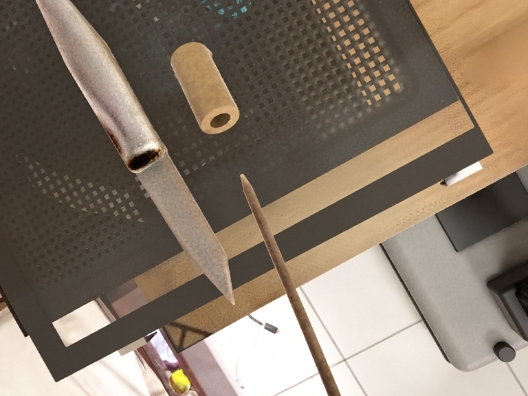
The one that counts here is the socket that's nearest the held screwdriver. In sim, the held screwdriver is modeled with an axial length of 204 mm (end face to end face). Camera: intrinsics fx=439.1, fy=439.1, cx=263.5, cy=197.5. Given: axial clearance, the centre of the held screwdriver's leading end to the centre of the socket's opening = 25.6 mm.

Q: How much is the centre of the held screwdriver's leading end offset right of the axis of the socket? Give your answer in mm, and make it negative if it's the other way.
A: -2.0
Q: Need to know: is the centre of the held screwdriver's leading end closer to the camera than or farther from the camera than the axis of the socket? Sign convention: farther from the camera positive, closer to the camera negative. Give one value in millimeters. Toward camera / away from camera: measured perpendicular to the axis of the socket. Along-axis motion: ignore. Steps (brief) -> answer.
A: Leading end at (241, 175), socket at (220, 120)
Gap along the axis ≈ 25.6 mm
Pushed straight in, it lands at (220, 130)
Its miss has a component of 9.1 px farther from the camera
Scale that way ≈ 1.2 px/mm
Offset = 9.1 / 1.2 = 7.6 mm
Answer: 7.6
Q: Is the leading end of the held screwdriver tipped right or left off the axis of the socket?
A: right
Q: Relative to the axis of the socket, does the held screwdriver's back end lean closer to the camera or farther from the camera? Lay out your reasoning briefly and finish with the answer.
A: Leading end at (241, 175)
50 mm back along its center line: (282, 273)
If it were straight, that would be at (290, 275)
The difference has a component of 4.1 px closer to the camera
At about 0.52 px/mm, that's 4.1 / 0.52 = 7.9 mm
Its back end leans asin(7.9 / 50) = 9° that way, so its leading end points farther from the camera
Answer: closer
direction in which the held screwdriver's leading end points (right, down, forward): [-0.34, -0.79, 0.51]
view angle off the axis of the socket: 57 degrees
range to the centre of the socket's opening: 20.2 cm
